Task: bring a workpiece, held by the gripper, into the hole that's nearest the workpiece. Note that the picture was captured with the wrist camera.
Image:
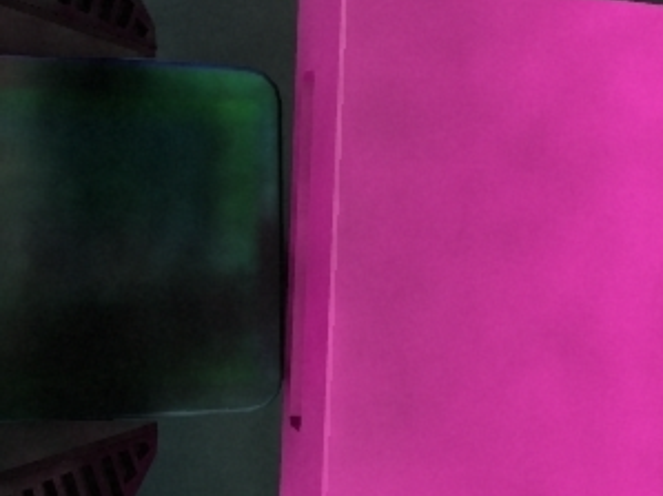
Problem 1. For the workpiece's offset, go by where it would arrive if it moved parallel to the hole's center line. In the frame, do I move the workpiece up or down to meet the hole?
down

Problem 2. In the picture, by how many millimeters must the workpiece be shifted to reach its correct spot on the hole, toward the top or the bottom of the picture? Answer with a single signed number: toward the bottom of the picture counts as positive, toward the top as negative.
+1 mm

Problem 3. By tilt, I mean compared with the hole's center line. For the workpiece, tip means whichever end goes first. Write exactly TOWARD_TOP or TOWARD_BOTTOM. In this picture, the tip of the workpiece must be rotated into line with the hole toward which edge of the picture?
TOWARD_BOTTOM

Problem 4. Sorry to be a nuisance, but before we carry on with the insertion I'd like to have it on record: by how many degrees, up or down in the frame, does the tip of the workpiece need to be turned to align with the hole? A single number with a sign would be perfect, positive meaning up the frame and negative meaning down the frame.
-2°

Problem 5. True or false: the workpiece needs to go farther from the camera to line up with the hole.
False

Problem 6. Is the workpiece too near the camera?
No

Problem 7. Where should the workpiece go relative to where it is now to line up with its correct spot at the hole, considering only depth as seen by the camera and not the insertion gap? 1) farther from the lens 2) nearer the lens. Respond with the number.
2
